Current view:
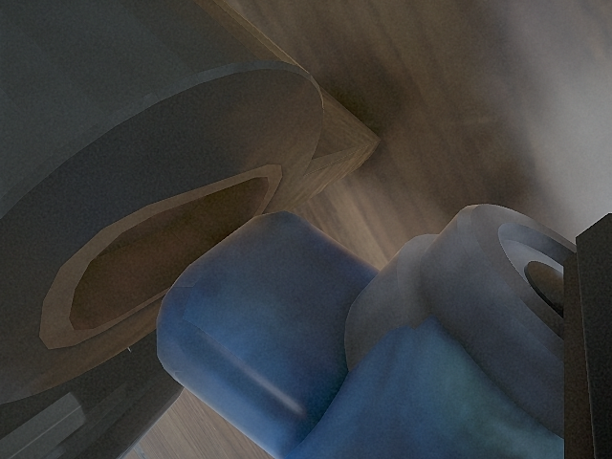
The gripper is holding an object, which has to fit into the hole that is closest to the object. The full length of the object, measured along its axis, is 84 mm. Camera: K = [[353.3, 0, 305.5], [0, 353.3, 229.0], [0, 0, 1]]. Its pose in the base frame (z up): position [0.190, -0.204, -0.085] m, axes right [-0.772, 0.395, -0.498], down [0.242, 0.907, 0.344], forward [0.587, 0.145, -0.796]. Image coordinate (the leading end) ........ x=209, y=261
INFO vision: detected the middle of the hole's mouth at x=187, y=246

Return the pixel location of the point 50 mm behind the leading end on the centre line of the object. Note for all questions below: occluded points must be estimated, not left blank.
x=458, y=442
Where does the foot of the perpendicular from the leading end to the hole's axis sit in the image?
x=201, y=262
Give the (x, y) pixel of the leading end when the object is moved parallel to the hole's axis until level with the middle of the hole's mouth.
x=195, y=246
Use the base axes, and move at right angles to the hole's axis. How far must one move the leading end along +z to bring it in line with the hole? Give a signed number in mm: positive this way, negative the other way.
3
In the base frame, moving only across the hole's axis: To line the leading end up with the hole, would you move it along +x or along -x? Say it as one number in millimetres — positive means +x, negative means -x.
-1
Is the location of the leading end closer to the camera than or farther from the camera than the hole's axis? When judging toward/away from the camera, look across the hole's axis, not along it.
Farther
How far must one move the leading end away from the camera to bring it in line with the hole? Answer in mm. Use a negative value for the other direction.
-3
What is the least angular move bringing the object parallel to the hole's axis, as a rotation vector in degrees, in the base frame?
[6, 3, -6]
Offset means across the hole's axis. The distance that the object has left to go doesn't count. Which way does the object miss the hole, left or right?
right
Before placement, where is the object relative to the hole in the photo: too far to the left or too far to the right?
It's too far to the right.
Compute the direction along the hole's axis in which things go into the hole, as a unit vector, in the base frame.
[0.47, -0.88, 0.00]
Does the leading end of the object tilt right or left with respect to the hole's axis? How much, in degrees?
Left, 9°
